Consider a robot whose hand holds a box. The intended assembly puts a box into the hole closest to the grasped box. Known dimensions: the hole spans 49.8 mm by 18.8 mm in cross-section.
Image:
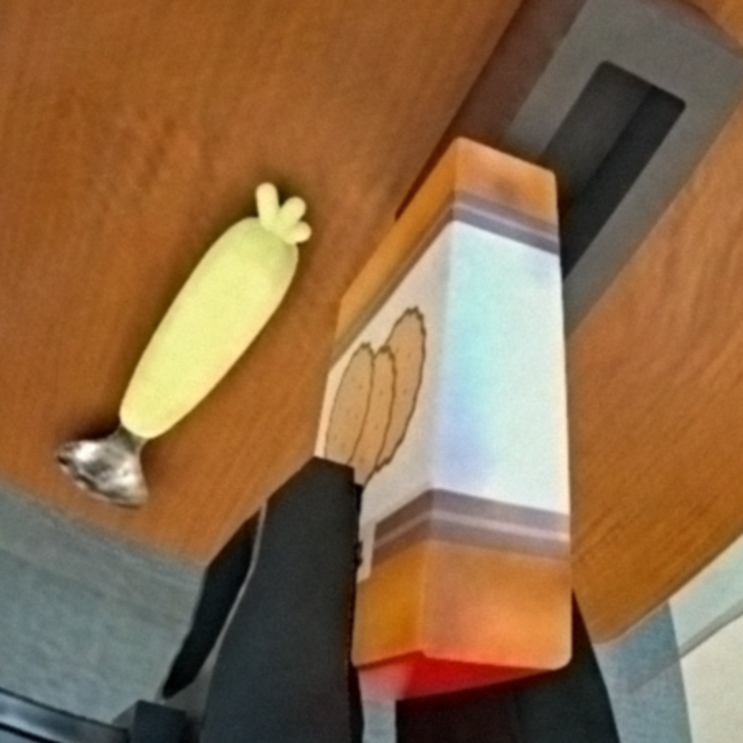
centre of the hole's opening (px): (572, 193)
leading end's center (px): (438, 240)
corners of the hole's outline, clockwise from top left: (602, 57), (688, 102), (544, 306), (461, 273)
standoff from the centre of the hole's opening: 12.5 mm
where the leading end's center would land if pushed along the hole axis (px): (437, 201)
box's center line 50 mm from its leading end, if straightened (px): (447, 475)
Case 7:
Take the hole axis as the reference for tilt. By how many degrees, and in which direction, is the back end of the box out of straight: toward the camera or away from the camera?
15°, away from the camera
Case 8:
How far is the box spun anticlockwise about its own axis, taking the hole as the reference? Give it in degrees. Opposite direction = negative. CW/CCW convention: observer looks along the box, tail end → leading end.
+2
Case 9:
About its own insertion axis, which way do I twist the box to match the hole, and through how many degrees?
Clockwise, through 2 degrees.
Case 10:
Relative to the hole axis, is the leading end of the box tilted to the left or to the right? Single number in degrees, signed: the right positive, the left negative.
+8
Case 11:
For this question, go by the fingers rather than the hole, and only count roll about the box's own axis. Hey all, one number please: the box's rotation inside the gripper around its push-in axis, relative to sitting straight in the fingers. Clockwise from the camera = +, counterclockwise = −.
-3°
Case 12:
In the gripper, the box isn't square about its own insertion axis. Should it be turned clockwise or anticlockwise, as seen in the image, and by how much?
clockwise, 3°
